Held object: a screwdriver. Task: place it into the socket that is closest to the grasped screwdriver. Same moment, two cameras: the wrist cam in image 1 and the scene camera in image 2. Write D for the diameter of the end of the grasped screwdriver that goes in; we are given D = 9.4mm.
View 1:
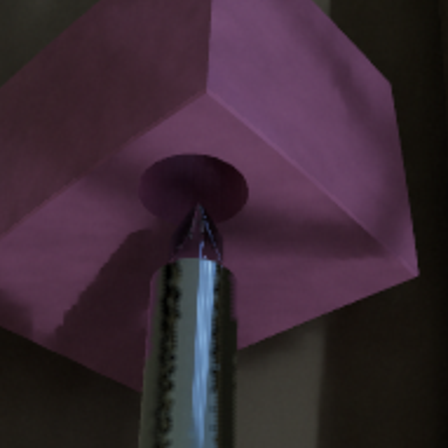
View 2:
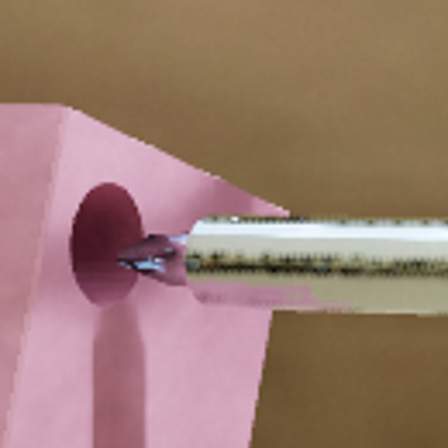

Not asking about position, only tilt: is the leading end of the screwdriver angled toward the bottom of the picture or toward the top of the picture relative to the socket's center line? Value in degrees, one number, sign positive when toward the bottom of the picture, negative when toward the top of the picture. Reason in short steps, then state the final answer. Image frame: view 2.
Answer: Leading end at (119, 258)
30 mm back along its center line: (365, 264)
If it were straight, that would be at (366, 268)
The difference has a component of 3.2 px toward the top of the picture
At about 10.17 px/mm, that's 3.2 / 10.17 = 0.3 mm
Its back end leans asin(0.3 / 30) = 1° that way, so its leading end points toward the bottom of the picture
Final answer: 1
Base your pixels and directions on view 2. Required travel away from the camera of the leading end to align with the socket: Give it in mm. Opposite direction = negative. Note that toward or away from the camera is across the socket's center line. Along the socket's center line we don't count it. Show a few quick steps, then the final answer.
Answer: View 2: leading end at (119, 258), socket at (107, 244)
View 1: leading end at (198, 206), socket at (192, 192)
Let g be the gap along the axis, d the offset away from view 2's camera, and s the offset downward in view 2
s ≈ 1.4 mm
In view 2 it looks 1.3 mm out along the axis: 0.81 g + 0.59 d = 1.3
In view 1 it looks 0.7 mm across the axis (right is positive): 0.86 d - 0.51 s = 0.7
Solving: g = 0.4 mm, d = 1.6 mm
Final answer: -1.6
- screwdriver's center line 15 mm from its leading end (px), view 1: (193, 311)
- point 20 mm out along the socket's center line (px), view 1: (184, 339)
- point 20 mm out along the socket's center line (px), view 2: (270, 250)
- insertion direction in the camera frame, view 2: [-0.85, -0.03, 0.53]
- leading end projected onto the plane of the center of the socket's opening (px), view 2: (116, 258)
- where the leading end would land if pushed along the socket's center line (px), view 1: (198, 204)
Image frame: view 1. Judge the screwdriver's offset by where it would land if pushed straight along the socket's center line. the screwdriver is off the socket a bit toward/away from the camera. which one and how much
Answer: away, 2.1 mm
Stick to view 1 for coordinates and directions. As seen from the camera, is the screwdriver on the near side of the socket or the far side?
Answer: far
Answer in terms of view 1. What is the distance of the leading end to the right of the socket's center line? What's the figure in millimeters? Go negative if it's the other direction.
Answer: 0.7
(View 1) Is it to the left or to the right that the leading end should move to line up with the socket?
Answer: left
